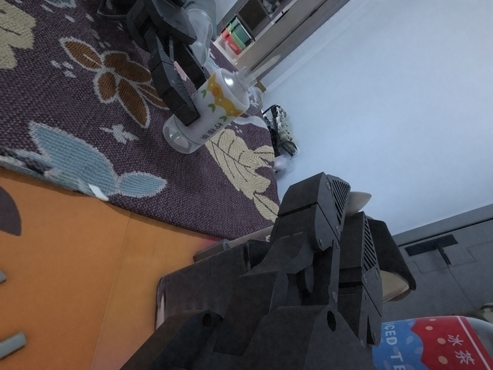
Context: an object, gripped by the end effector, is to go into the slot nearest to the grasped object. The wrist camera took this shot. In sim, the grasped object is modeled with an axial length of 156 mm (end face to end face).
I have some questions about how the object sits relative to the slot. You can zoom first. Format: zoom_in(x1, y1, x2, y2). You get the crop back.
zoom_in(180, 170, 280, 270)
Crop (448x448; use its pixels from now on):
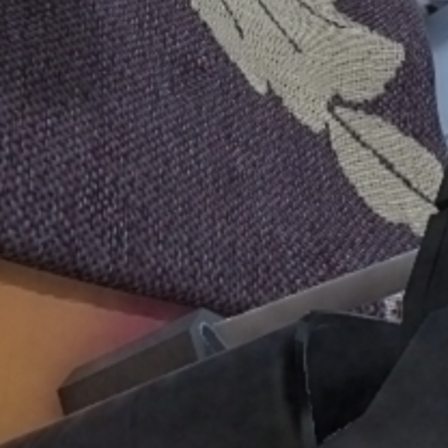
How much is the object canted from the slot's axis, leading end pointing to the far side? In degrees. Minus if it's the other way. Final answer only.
4
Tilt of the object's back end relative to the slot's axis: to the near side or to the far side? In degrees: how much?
near side, 4°
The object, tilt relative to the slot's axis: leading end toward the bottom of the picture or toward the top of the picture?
up
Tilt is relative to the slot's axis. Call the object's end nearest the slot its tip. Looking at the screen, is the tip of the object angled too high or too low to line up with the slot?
Too high
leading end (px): (221, 337)
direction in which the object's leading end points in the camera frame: [-0.73, 0.40, 0.55]
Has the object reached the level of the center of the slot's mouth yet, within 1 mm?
no
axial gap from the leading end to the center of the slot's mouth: 4.4 mm
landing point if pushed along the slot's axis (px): (209, 342)
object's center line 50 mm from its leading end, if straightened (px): (373, 269)
